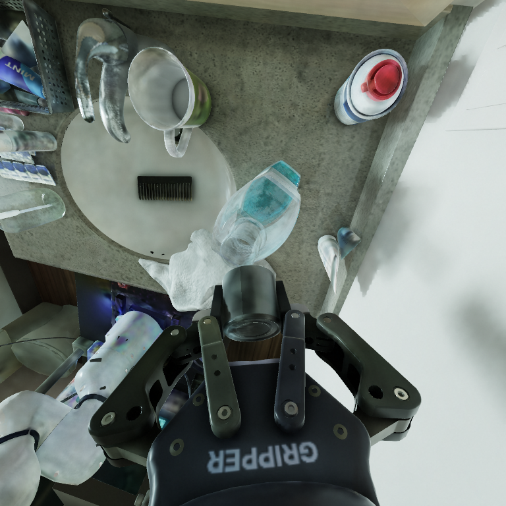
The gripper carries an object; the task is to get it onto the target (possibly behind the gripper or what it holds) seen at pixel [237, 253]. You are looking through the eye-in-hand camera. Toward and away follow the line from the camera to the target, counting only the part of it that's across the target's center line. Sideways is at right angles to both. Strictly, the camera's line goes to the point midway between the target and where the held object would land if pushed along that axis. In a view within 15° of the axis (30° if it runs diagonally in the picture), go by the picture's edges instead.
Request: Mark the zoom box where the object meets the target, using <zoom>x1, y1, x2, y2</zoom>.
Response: <zoom>180, 230, 320, 370</zoom>
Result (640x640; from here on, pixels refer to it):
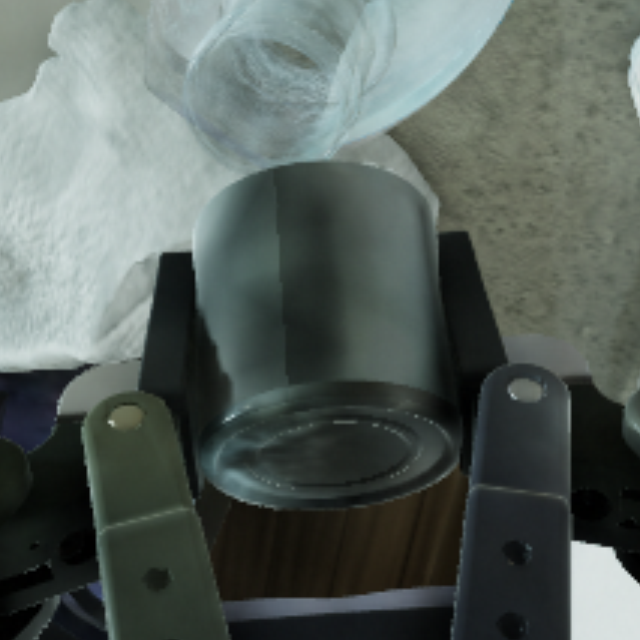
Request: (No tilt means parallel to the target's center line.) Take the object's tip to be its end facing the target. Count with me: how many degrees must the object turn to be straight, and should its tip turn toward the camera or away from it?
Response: 15 degrees, away from the camera.
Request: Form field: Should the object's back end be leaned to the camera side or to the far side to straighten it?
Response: The back end should be leaned 15° to the camera side.
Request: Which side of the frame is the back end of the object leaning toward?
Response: Right
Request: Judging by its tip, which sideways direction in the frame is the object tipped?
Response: Left
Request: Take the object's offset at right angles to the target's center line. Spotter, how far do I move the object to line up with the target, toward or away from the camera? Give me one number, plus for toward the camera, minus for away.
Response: +1 mm
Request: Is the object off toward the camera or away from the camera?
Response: away from the camera
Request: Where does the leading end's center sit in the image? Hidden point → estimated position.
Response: (314, 233)
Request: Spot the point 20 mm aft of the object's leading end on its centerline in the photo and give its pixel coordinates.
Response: (322, 332)
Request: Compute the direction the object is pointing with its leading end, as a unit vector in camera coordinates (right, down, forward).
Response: [-0.08, -0.74, 0.67]
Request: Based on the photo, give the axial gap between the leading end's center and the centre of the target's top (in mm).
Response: 30
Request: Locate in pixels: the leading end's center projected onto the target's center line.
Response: (221, 185)
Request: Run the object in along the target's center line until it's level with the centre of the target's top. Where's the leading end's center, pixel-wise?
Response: (344, 151)
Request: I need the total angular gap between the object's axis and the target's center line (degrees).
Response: 26
